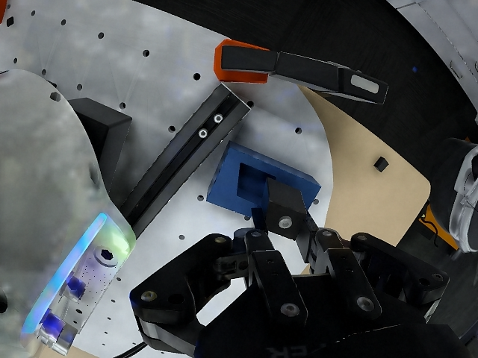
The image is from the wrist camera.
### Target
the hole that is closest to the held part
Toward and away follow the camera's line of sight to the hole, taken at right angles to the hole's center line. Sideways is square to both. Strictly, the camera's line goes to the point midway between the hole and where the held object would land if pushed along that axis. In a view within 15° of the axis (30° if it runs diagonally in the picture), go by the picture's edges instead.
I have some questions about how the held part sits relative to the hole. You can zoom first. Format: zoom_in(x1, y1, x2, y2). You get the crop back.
zoom_in(220, 120, 370, 270)
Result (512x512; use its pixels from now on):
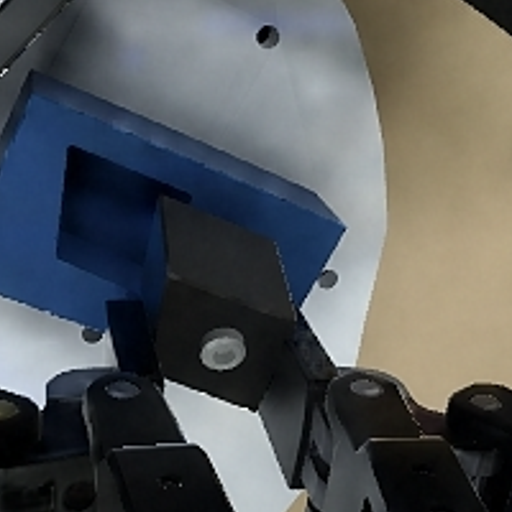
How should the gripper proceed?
Tilt the held part's back end 10 deg right and 10 deg to the near side, pivoting on its leading end. Move the held part 12.8 mm left and 12.5 mm to the near side. Then push it straight in.
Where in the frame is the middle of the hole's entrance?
[119, 228]
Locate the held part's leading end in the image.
[203, 265]
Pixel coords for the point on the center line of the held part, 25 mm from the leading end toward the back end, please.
[216, 351]
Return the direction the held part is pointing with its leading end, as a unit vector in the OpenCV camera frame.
[0.03, -0.56, 0.83]
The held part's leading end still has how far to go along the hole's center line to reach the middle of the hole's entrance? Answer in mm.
4.3 mm
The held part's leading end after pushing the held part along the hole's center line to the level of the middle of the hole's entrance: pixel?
[198, 256]
